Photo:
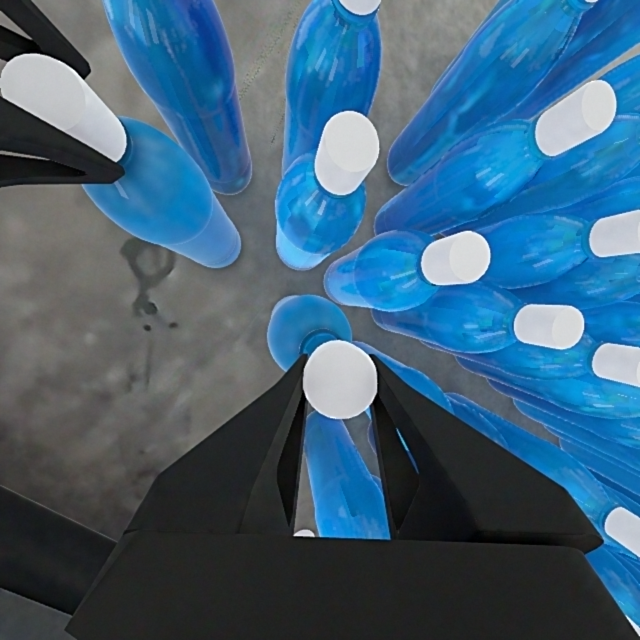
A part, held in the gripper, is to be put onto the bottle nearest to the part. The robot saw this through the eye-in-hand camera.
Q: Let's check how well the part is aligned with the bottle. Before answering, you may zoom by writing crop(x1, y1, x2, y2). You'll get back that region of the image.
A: crop(270, 300, 380, 410)
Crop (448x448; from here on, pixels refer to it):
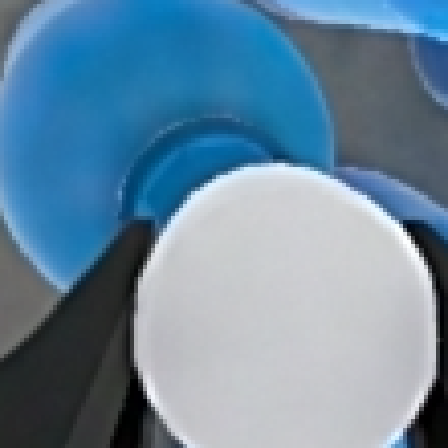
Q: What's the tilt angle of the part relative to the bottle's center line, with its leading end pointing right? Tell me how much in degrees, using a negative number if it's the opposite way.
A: 13
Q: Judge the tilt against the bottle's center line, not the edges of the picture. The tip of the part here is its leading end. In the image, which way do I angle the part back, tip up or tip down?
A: Tip up
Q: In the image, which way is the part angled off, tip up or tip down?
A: Tip down
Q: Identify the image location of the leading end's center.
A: (275, 288)
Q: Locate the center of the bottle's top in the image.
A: (248, 253)
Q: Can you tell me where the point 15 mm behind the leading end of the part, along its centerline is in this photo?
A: (281, 314)
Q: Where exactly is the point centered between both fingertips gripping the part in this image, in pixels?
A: (276, 256)
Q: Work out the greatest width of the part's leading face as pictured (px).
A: 251
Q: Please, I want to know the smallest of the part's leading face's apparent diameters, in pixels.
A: 246
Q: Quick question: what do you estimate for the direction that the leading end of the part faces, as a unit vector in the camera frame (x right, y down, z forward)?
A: [0.03, 0.04, 1.00]
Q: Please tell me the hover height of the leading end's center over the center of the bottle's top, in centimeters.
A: 1.53
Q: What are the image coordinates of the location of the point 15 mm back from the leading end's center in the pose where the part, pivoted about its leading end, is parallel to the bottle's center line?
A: (312, 333)
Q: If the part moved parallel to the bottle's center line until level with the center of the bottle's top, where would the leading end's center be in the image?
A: (246, 252)
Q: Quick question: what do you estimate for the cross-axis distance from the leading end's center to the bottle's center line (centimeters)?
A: 0.04
